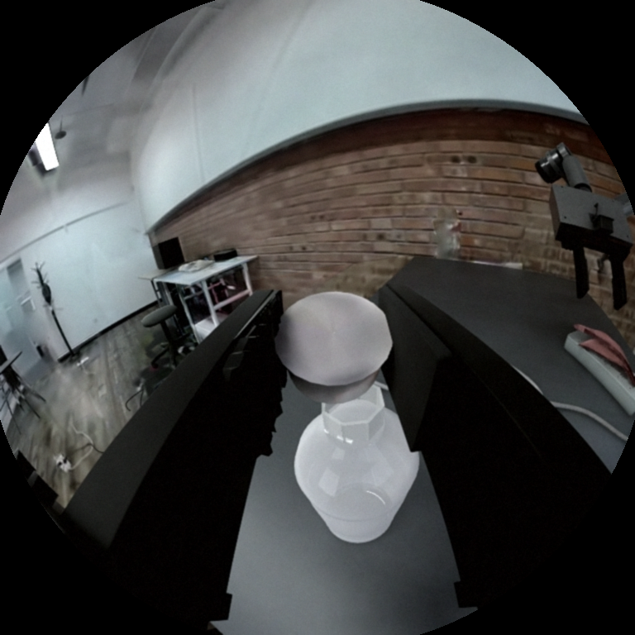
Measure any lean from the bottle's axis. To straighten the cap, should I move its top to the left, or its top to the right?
Top to the left

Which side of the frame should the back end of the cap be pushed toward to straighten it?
Left

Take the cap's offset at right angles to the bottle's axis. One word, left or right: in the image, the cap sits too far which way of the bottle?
left

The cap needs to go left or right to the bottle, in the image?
Right

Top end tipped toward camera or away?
toward

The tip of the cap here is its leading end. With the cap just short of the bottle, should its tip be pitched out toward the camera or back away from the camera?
Out toward the camera
